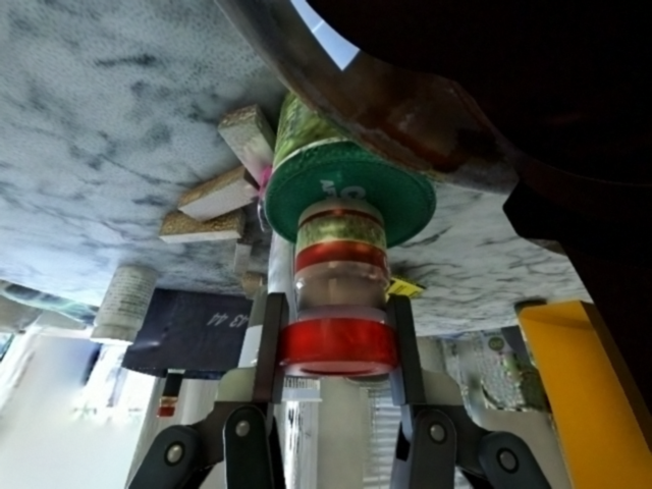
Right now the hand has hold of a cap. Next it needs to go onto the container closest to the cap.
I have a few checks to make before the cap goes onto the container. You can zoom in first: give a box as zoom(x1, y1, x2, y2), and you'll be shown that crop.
zoom(220, 210, 410, 400)
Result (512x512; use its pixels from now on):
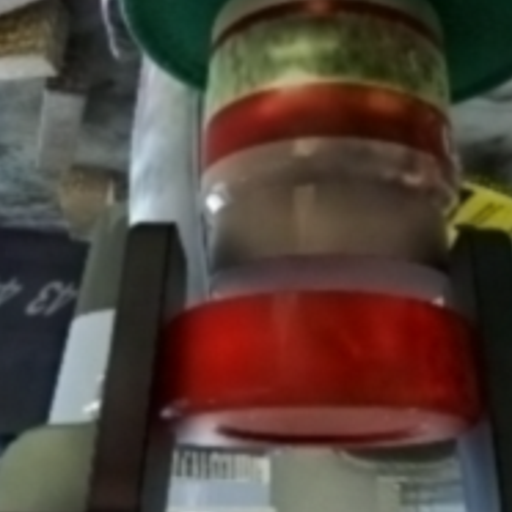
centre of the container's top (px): (329, 289)
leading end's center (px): (317, 332)
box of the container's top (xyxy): [208, 254, 453, 316]
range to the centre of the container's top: 12.8 cm
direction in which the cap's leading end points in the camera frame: [0.01, -0.85, 0.52]
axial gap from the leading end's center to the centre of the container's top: 9 mm
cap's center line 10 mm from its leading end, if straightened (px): (317, 405)
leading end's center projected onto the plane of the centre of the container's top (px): (317, 271)
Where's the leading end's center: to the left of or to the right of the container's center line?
left
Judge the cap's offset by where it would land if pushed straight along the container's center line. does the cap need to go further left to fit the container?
no
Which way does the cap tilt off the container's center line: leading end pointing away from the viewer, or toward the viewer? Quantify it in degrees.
2° away
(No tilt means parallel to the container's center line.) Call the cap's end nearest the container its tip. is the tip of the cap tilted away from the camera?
yes
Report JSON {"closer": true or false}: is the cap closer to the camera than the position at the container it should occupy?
{"closer": true}
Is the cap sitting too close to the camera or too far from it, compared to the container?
Too close
